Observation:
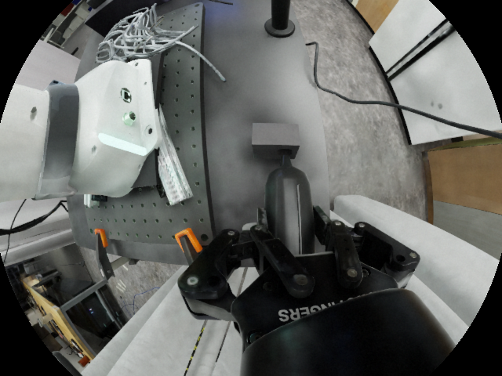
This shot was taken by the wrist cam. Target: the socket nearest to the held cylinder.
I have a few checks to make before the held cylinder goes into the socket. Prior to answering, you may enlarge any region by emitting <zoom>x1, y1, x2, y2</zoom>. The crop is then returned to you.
<zoom>230, 120, 330, 220</zoom>
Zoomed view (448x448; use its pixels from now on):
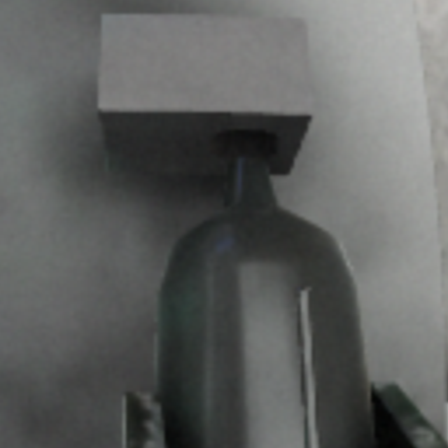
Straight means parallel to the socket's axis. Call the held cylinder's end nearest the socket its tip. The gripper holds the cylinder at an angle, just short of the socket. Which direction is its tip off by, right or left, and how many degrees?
Left, 2 degrees
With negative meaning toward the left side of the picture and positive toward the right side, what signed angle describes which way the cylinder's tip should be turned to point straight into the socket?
+2°
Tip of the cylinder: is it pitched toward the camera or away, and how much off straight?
Away, 8°
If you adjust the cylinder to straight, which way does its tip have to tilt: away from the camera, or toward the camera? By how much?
Toward the camera, 8 degrees
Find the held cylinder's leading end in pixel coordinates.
(247, 166)
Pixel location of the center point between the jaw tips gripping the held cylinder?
(258, 426)
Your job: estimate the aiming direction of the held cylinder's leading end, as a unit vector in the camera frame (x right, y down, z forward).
[0.03, -0.93, 0.37]
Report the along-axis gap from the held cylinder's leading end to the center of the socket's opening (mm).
6 mm
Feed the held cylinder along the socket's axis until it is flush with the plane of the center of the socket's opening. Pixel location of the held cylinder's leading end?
(246, 145)
